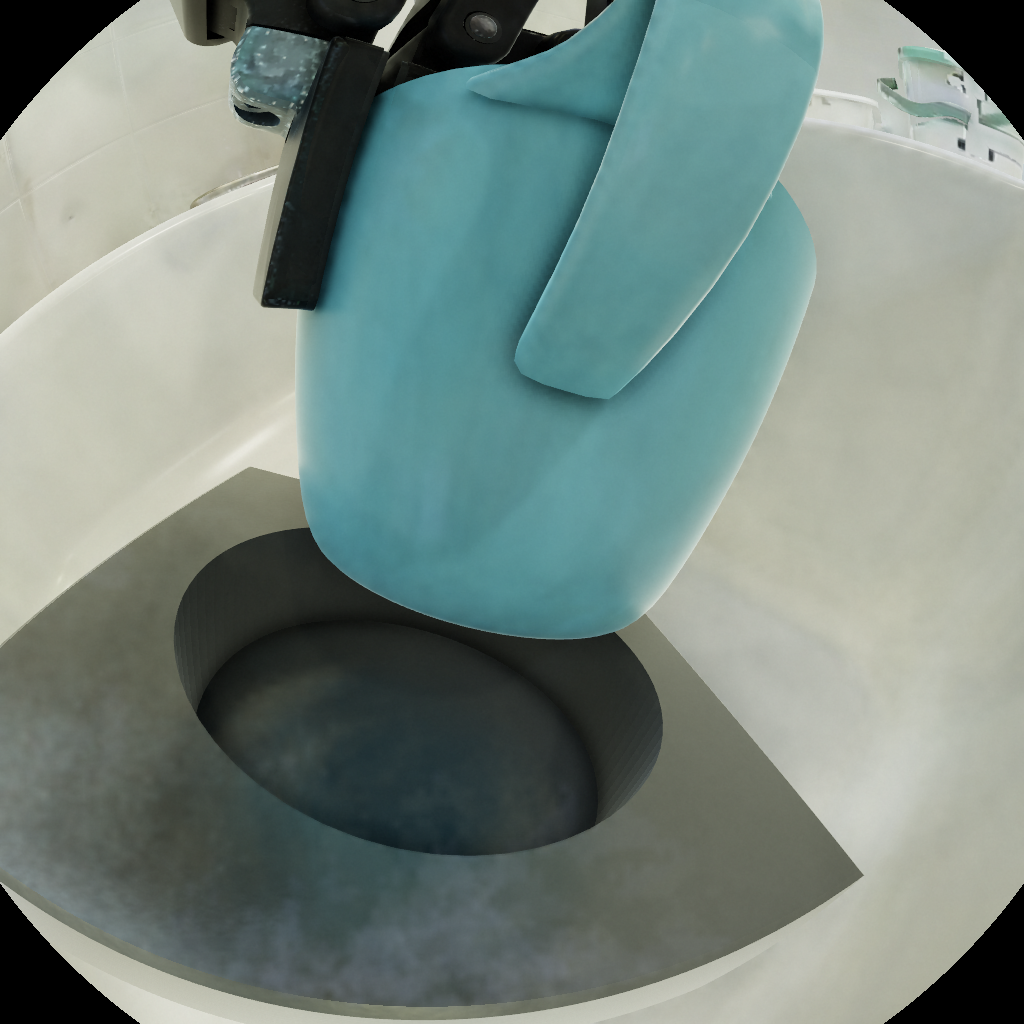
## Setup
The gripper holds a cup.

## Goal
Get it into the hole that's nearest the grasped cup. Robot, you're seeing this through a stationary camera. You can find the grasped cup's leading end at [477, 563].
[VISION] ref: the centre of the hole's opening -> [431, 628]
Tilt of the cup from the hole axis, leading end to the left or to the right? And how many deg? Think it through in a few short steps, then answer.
Leading end at [477, 563]
50 mm back along its center line: [542, 316]
If it were straight, that would be at [557, 313]
The difference has a component of 13.3 px to the left
At about 5.35 px/mm, that's 13.3 / 5.35 = 2.5 mm
Its back end leans asin(2.5 / 50) = 3° that way, so its leading end points to the right
Final answer: 3° right

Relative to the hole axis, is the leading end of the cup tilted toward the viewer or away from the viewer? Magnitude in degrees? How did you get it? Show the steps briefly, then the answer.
If it were straight, the cup would be seen about 68° from end-on
It's seen about 74° from end-on
Its back end leans 74 - 68 = 6° away from the viewer, so its leading end points toward the viewer
Final answer: 6° toward

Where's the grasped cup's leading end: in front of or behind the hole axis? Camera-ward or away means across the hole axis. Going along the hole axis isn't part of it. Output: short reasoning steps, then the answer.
Leading end at [477, 563], hole at [431, 628]
Gap along the axis ≈ 6.5 mm
Pushed straight in, it lands at [468, 592]
Its miss has a component of 45.0 px away from the viewer
Scale that way ≈ 2.57 px/mm
Offset = 45.0 / 2.57 = 17.5 mm
Final answer: behind

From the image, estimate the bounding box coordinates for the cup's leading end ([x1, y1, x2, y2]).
[312, 515, 637, 644]

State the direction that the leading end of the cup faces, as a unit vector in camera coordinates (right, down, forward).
[-0.25, 0.96, 0.14]
